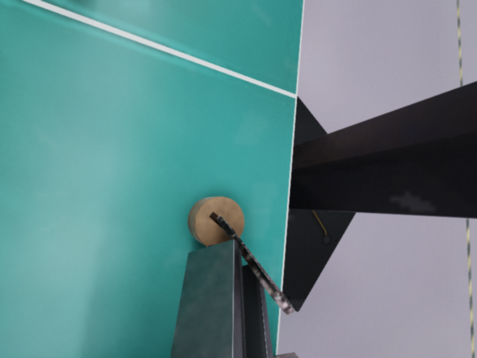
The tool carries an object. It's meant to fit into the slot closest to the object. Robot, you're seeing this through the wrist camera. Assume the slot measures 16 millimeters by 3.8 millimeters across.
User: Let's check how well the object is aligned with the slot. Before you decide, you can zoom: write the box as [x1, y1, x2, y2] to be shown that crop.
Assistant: [190, 160, 350, 320]
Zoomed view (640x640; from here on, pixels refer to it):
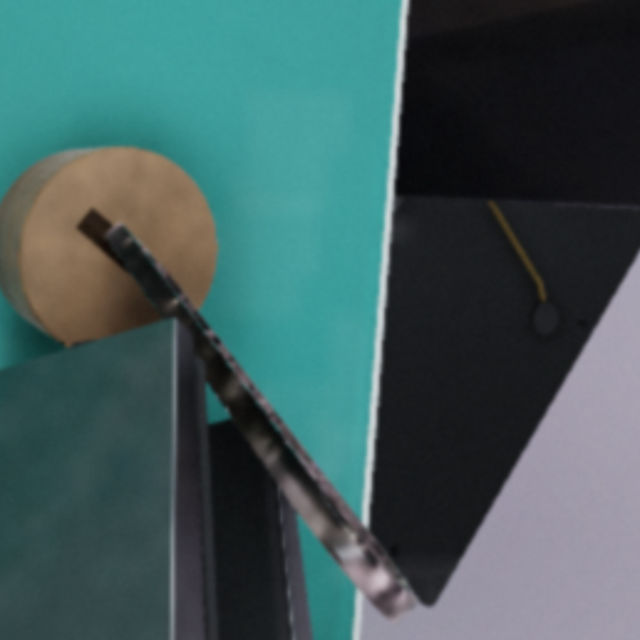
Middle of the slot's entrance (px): [123, 252]
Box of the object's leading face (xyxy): [103, 220, 170, 288]
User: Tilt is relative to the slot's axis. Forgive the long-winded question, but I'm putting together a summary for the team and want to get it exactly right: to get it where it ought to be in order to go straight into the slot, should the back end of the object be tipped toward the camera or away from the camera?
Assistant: Toward
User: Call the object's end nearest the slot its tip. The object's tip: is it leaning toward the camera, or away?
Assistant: toward
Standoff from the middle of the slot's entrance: 7.6 mm
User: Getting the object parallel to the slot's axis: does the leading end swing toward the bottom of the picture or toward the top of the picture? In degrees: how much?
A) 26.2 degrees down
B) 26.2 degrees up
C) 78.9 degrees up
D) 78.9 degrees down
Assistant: A
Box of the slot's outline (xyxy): [75, 206, 169, 296]
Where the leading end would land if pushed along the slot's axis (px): [120, 251]
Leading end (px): [138, 255]
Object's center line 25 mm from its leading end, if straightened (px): [213, 276]
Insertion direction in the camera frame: [-0.40, 0.09, 0.91]
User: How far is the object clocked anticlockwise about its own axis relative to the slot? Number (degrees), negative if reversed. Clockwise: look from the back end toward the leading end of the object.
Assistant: -3.4
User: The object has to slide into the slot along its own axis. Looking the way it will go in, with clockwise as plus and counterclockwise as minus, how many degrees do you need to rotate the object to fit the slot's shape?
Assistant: -3.4°
